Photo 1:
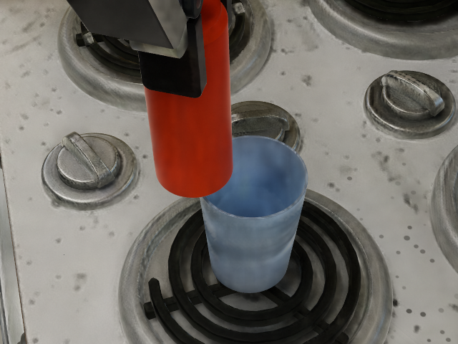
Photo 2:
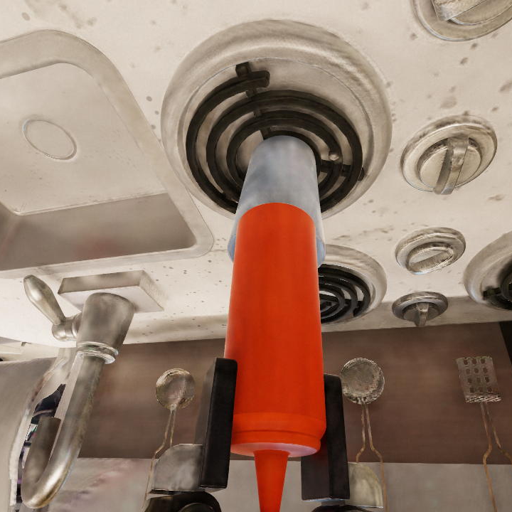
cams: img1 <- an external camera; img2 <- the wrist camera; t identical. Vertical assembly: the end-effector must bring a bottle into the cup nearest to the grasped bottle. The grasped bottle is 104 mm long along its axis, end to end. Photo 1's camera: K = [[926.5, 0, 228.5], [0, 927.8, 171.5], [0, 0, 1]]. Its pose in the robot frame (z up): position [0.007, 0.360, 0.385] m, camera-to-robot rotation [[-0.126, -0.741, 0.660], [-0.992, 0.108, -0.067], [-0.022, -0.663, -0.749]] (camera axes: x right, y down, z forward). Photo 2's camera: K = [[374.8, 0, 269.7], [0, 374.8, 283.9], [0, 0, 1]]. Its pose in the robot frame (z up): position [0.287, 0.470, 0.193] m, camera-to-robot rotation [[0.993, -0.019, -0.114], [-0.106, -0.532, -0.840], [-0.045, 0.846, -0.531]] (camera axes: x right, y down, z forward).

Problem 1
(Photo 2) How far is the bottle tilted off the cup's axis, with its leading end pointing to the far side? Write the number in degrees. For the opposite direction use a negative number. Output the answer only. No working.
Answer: 1
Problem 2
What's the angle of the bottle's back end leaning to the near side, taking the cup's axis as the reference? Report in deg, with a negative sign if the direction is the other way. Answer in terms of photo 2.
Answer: 1
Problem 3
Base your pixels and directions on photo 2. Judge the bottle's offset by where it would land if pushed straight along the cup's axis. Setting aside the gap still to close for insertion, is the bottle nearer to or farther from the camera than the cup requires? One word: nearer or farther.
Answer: nearer
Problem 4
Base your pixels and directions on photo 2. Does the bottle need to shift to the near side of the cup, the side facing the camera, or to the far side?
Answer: far
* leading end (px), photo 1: [194, 170]
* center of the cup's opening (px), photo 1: [252, 176]
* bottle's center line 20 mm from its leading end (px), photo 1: [191, 137]
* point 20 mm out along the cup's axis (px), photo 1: [252, 144]
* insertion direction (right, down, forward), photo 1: [0.02, 0.66, 0.75]
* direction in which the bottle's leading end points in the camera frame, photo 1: [0.03, 0.68, 0.74]
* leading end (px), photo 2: [276, 228]
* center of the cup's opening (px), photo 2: [276, 253]
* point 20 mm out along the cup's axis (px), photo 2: [274, 288]
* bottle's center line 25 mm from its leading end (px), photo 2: [275, 277]
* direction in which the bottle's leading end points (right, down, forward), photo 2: [0.03, -0.84, 0.54]
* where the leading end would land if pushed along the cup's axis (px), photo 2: [276, 219]
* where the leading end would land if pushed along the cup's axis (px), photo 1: [195, 178]
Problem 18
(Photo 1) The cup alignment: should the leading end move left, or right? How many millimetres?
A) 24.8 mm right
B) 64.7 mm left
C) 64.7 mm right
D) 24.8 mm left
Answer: A
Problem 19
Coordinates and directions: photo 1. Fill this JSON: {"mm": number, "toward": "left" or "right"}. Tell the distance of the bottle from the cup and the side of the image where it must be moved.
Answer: {"mm": 24.8, "toward": "right"}
